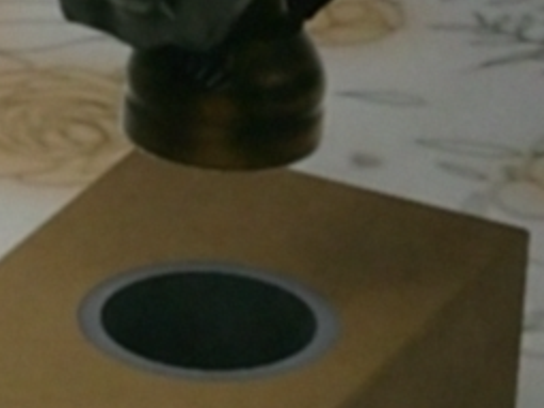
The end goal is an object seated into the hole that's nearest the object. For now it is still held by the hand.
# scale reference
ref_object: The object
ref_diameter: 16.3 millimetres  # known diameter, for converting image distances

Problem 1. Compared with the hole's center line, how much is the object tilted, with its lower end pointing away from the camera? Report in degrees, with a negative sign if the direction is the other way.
-3
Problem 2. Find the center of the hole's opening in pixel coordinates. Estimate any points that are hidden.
[208, 320]
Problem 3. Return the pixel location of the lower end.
[221, 134]
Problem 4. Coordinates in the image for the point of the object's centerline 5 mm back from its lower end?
[226, 76]
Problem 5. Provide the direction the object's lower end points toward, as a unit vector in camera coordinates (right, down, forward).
[-0.03, 0.90, 0.42]
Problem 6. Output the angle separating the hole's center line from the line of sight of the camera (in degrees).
63
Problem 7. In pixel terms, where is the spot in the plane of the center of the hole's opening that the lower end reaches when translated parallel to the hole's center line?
[210, 320]
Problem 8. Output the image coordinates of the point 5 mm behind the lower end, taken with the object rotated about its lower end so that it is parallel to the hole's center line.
[224, 77]
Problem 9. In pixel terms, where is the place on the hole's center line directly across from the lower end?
[218, 134]
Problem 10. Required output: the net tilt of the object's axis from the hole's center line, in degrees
4
